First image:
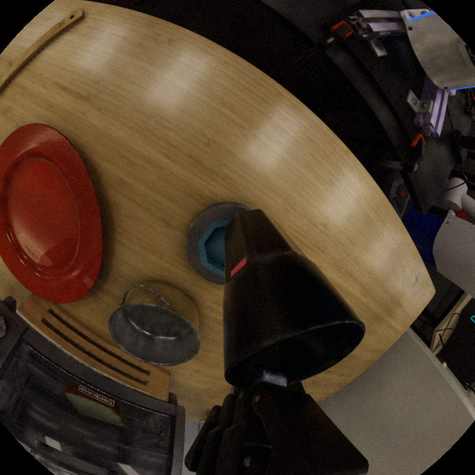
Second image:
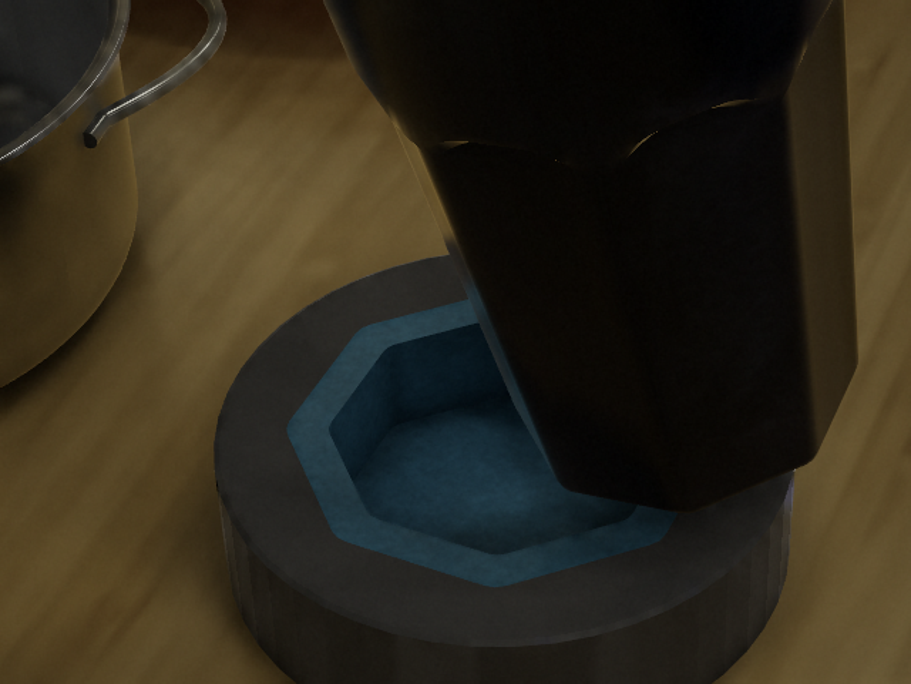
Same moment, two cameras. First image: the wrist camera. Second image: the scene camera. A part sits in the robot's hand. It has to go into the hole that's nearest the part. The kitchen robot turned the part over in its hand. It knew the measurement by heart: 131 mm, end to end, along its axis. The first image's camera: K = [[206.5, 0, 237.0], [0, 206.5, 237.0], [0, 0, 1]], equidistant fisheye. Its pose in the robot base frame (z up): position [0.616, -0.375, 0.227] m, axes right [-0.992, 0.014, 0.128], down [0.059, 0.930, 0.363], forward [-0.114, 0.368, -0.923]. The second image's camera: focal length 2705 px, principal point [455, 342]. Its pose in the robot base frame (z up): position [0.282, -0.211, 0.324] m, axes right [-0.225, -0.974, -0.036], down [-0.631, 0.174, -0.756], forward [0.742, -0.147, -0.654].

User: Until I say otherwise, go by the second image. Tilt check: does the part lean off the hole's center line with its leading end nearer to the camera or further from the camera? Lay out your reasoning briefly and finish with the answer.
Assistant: If it were straight, the part would be seen about 48° from end-on
It's seen about 45° from end-on
Its tail end leans 48 - 45 = 3° nearer to the camera, so its leading end points further from the camera
Final answer: Further
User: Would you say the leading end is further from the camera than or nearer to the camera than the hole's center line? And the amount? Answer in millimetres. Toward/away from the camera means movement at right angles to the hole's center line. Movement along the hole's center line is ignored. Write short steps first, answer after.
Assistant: The second image: leading end at [686, 388], hole at [503, 429]
The first image: leading end at [250, 233], hole at [229, 249]
Let g be the gap along the axis, d the offset away from the second image's camera, and s the offset to the right in the second image
s ≈ 29.0 mm
In the second image it looks 5.4 mm out along the axis: 0.73 g + 0.68 d - 0.03 s = 5.4
In the first image it looks 23.3 mm across the axis (right is positive): -0.91 d + 0.42 s = 23.3
Solving: g = 20.0 mm, d = -12.2 mm
Final answer: Nearer, 12.2 mm
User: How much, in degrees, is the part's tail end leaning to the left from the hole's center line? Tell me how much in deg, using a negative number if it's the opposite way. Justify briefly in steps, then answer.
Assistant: Leading end at [686, 388]
50 mm back along its center line: [631, 146]
If it were straight, that would be at [693, 126]
The difference has a component of 62.4 px to the left
At about 7.05 px/mm, that's 62.4 / 7.05 = 8.9 mm
Its tail end leans asin(8.9 / 50) = 10° that way, so its leading end points to the right
Final answer: +10
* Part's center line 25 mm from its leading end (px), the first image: [256, 247]
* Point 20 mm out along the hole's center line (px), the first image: [231, 257]
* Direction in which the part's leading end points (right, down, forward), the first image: [-0.15, -0.53, 0.84]
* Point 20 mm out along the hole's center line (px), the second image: [500, 336]
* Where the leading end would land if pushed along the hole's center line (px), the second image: [683, 481]
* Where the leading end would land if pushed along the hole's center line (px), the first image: [247, 226]
